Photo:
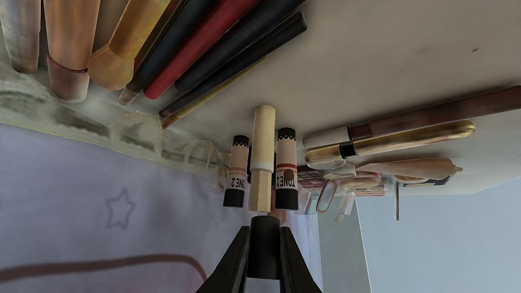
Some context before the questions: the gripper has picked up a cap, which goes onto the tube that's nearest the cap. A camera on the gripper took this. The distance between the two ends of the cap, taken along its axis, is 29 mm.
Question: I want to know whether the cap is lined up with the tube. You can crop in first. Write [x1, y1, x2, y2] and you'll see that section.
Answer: [220, 170, 340, 290]
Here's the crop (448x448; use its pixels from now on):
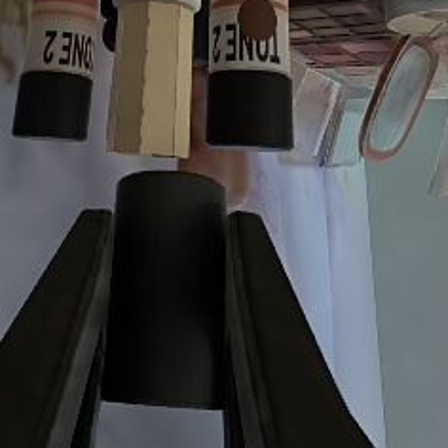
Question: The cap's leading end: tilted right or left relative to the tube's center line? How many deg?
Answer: 0 deg
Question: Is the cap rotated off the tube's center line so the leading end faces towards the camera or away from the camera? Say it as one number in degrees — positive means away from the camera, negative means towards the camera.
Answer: 14
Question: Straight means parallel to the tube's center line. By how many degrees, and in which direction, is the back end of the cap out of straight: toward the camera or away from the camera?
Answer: 14°, toward the camera
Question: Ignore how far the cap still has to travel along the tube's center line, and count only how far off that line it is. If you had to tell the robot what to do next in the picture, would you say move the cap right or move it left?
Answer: I'd say move it left.
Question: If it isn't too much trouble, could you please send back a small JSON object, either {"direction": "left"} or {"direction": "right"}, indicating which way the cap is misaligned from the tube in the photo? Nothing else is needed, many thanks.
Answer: {"direction": "right"}
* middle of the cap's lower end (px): (171, 184)
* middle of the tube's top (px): (147, 155)
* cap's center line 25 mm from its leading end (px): (164, 369)
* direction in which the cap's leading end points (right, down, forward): [0.06, -0.78, 0.62]
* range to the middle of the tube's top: 11.2 cm
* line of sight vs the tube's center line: 88 deg
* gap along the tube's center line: 4.4 mm
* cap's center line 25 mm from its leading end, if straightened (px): (163, 364)
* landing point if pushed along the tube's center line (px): (172, 157)
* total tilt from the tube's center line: 14 deg
